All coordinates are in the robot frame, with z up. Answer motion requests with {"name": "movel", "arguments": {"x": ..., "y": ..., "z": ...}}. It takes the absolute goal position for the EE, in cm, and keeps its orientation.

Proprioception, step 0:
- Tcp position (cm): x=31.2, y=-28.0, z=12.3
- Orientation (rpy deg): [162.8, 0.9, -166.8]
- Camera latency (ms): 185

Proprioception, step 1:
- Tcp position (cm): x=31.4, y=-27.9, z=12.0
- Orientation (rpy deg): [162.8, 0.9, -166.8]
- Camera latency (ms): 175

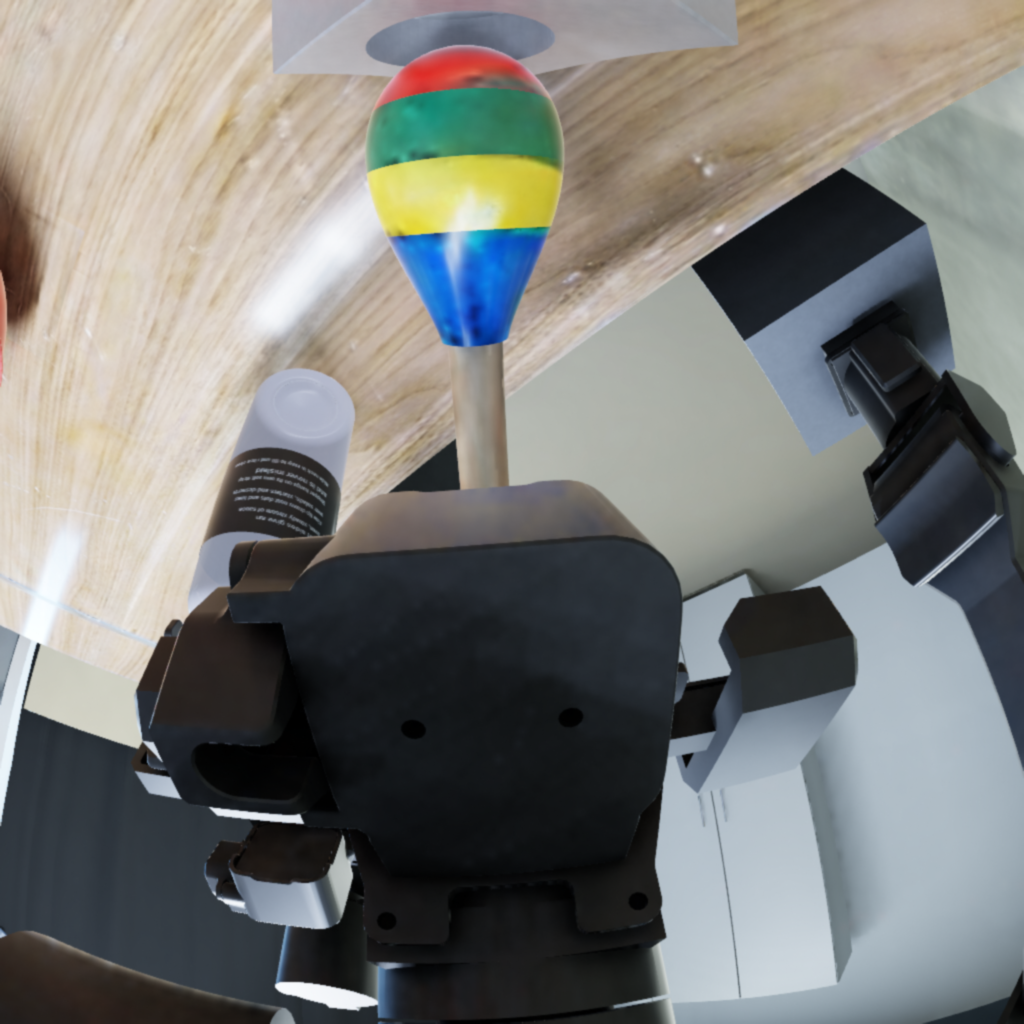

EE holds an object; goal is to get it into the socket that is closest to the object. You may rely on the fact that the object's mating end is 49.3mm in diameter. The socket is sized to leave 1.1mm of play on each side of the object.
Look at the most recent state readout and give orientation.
[162.8, 0.9, -166.8]

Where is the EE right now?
x=31.4, y=-27.9, z=12.0
